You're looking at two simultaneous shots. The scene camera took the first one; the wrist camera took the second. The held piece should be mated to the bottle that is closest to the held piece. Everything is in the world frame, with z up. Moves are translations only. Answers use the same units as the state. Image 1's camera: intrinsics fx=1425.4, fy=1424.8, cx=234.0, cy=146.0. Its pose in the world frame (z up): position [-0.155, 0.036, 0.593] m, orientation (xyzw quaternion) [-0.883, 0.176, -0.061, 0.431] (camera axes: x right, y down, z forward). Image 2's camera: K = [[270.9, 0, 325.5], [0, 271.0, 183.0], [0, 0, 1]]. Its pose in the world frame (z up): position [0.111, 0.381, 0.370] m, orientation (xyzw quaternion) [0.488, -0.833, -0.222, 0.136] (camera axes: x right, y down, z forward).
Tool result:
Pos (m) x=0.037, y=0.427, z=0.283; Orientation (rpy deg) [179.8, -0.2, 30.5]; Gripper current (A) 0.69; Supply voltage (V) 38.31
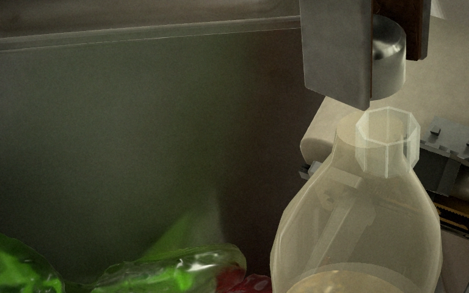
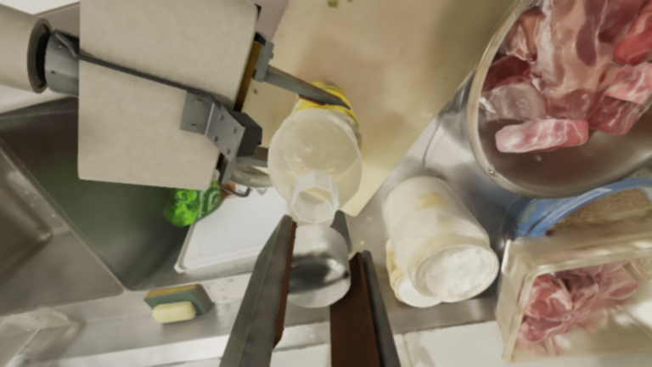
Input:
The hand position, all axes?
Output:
x=0.037, y=0.427, z=0.283
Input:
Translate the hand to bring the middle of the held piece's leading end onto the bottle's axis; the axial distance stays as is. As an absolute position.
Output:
x=0.045, y=0.423, z=0.283
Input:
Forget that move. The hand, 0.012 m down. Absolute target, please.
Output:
x=0.037, y=0.427, z=0.271
